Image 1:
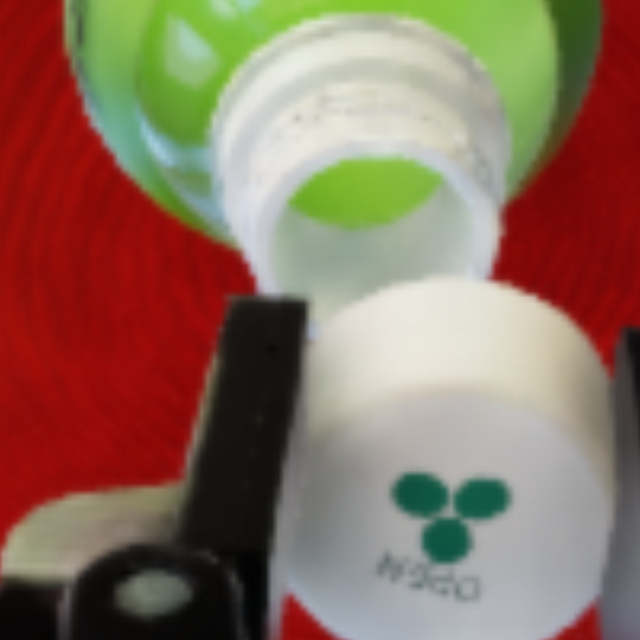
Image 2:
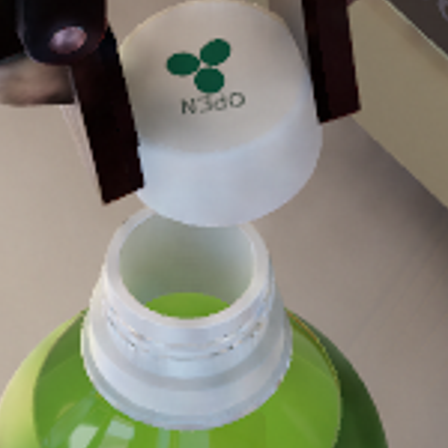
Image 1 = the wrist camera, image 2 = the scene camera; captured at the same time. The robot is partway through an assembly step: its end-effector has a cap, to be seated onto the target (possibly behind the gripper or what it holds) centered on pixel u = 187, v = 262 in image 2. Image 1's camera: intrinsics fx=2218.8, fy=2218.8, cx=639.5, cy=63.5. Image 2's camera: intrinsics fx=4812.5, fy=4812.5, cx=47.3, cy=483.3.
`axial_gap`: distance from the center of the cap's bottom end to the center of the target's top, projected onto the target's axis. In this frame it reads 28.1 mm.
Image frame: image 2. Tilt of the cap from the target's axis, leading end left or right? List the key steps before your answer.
Leading end at (221, 146)
10 mm back along its center line: (213, 106)
If it were straight, that would be at (221, 104)
The difference has a component of 8.0 px left
At about 6.91 px/mm, that's 8.0 / 6.91 = 1.2 mm
Its rear end leans asin(1.2 / 10) = 7° that way, so its leading end points right
=> right

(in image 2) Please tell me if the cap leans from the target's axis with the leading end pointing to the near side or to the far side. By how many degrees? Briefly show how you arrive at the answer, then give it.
If it were straight, the cap would be seen about 38° from end-on
It's seen about 36° from end-on
Its rear end leans 38 - 36 = 2° to the near side, so its leading end points to the far side
=> far side, 2°

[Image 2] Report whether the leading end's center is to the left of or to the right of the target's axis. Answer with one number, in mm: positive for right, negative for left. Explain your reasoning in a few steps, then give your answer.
Leading end at (221, 146), target at (187, 262)
Gap along the axis ≈ 28.1 mm
Pushed straight on, it lands at (219, 260)
Its miss has a component of 32.2 px right
Scale that way ≈ 6.61 px/mm
Offset = 32.2 / 6.61 = 4.9 mm
=> 4.9
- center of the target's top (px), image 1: (375, 246)
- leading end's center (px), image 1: (450, 415)
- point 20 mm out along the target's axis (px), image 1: (392, 354)
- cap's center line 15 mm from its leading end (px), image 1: (448, 515)
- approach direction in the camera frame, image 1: [-0.18, -0.43, 0.88]
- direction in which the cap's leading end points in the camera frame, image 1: [-0.07, -0.42, 0.91]
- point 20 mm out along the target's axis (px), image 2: (187, 182)
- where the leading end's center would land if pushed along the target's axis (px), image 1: (420, 258)
